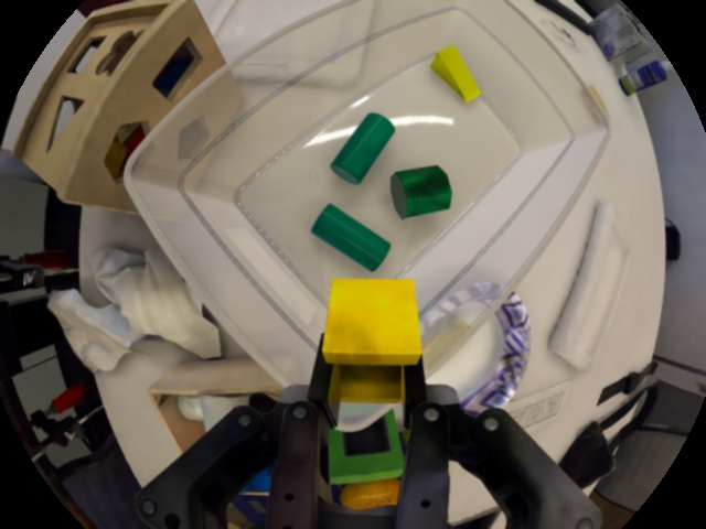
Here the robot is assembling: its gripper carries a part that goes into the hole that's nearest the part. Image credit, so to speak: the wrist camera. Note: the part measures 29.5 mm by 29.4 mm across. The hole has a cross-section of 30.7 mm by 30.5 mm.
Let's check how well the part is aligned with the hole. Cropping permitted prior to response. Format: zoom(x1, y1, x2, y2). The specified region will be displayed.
zoom(240, 239, 530, 529)
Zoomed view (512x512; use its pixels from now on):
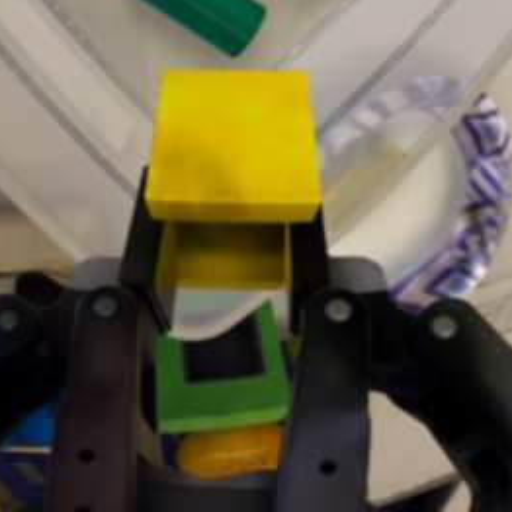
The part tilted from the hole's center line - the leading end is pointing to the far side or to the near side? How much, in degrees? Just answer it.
13 degrees to the far side
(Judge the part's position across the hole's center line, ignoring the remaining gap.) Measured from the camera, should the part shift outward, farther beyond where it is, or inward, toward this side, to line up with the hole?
Inward
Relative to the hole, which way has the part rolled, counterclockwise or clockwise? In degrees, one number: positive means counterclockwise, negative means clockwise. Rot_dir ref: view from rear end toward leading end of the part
-9
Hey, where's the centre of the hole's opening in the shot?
[221, 344]
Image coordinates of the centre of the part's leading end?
[230, 241]
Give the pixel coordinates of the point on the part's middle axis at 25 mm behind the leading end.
[231, 206]
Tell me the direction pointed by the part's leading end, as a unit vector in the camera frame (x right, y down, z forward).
[0.04, 0.71, 0.71]
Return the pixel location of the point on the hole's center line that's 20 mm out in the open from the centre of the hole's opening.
[222, 327]
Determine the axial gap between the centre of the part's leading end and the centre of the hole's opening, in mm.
75.4
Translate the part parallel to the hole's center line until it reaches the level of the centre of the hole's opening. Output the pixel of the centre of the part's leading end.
[223, 335]
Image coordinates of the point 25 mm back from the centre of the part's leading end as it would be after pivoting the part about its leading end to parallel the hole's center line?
[233, 187]
